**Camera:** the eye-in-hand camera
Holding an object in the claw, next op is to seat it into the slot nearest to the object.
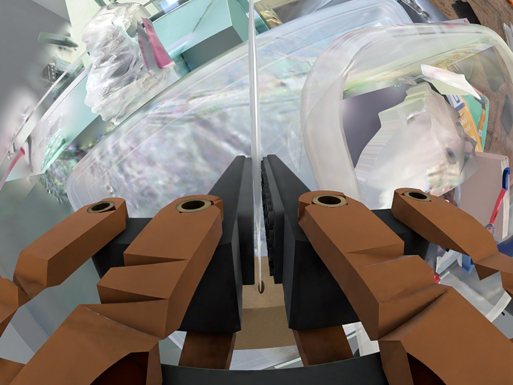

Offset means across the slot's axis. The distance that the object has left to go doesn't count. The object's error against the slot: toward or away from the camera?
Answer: Toward
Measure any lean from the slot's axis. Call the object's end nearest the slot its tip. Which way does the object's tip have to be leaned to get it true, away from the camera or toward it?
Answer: Away
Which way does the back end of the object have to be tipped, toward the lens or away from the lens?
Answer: Toward the lens
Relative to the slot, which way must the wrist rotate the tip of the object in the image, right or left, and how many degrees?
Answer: Right, 2 degrees
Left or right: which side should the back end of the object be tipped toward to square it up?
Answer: Left
